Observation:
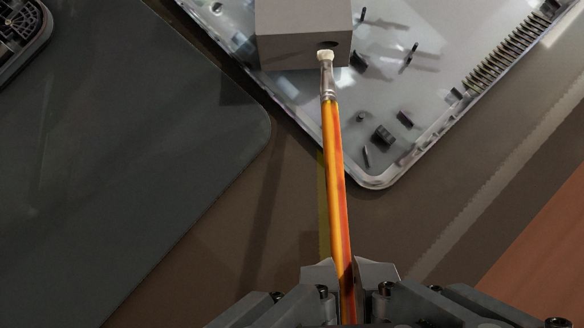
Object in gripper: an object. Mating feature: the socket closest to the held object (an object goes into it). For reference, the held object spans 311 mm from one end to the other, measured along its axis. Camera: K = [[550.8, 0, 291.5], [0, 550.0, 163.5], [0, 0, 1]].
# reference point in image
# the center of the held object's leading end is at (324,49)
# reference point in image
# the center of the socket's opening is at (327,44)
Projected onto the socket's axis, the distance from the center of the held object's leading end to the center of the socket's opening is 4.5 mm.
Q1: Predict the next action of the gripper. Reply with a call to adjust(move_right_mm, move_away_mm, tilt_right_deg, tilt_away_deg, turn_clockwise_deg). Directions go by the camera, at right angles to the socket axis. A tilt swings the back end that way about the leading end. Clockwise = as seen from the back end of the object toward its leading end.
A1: adjust(1.5, 1.8, 0, 18, 0)

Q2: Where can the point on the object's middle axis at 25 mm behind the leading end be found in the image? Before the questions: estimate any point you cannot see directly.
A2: (327,79)

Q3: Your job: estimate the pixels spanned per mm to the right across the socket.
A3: 1.8

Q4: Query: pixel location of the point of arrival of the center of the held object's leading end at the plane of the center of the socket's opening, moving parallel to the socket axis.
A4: (324,43)
